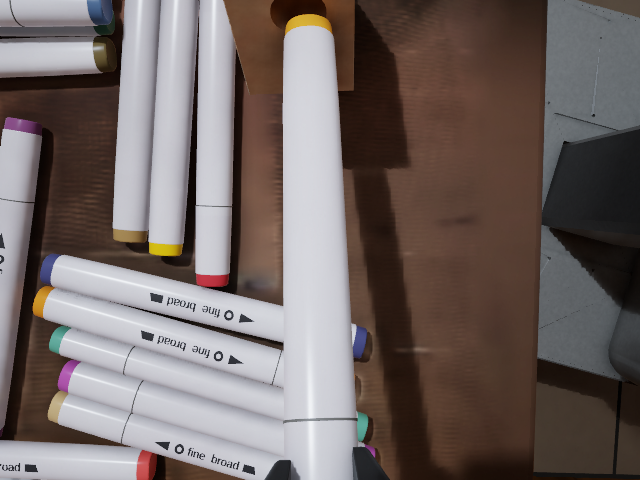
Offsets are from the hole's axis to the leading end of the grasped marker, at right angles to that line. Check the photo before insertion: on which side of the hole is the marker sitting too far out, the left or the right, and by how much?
The right, 3.1 mm
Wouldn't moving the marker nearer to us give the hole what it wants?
Yes
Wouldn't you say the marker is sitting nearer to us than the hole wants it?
No
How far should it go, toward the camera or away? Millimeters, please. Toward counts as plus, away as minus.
+5.2 mm
